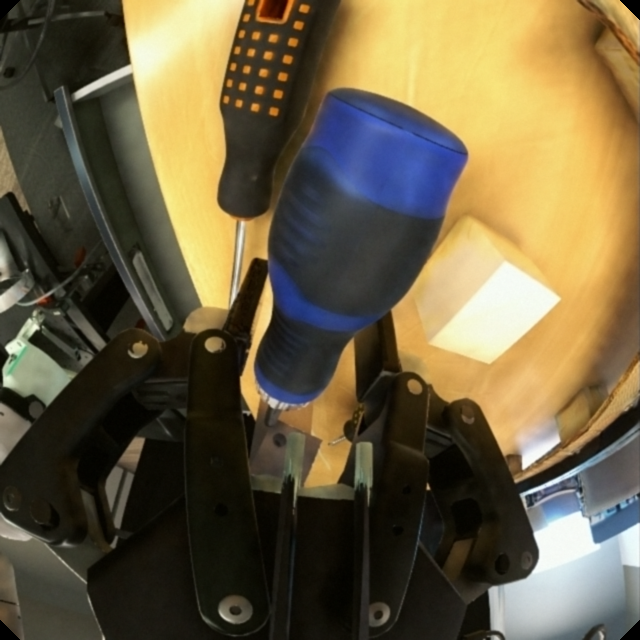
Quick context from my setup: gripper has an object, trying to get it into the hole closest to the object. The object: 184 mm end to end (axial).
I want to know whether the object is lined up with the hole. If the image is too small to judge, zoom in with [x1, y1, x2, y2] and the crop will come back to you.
[210, 360, 310, 460]
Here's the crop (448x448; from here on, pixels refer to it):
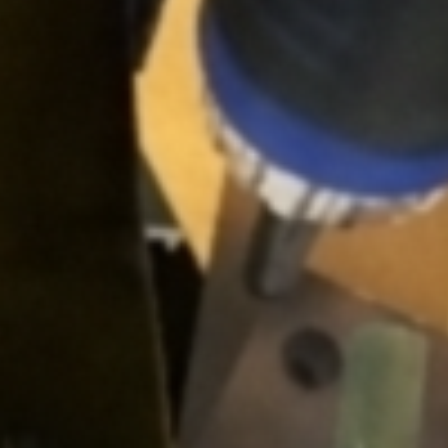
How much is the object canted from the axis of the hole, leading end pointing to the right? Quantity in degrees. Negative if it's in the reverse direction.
-3
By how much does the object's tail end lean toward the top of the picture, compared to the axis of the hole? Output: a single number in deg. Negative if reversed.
+7
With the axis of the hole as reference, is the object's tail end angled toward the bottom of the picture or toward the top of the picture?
Up
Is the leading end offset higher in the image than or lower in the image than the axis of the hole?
Higher
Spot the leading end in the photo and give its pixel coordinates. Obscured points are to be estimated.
(266, 276)
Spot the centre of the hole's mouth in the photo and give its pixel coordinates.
(312, 358)
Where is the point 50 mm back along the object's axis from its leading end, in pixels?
(326, 141)
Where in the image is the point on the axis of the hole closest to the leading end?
(312, 357)
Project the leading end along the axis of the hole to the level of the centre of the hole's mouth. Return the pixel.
(266, 277)
